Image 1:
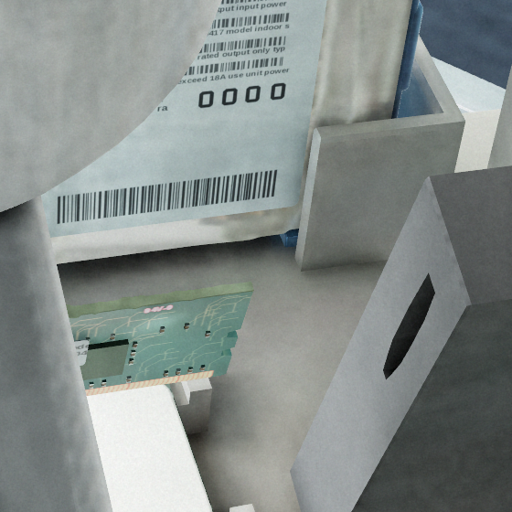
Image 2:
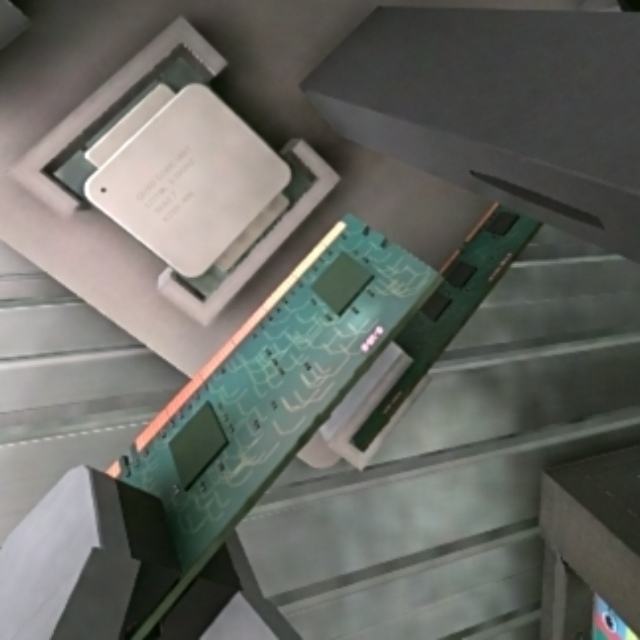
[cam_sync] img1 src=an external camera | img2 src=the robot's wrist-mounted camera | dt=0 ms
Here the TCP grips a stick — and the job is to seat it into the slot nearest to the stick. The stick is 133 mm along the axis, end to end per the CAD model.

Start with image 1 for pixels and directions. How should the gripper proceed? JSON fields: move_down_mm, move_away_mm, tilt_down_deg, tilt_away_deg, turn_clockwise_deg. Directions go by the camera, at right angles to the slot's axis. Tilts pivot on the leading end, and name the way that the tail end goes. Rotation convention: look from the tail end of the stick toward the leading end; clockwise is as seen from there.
{"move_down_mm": 4.3, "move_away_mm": -13.7, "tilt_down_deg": 0, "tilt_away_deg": -1, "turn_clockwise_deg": 0}
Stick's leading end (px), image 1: (238, 330)
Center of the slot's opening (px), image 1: (407, 331)
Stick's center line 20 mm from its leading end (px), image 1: (118, 348)
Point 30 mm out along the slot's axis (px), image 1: (227, 359)
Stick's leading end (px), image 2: (390, 241)
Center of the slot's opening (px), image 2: (528, 195)
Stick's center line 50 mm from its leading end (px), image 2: (194, 462)
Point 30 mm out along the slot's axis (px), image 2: (429, 317)
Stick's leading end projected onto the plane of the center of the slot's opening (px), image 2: (469, 149)
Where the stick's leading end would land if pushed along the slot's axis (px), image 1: (376, 310)
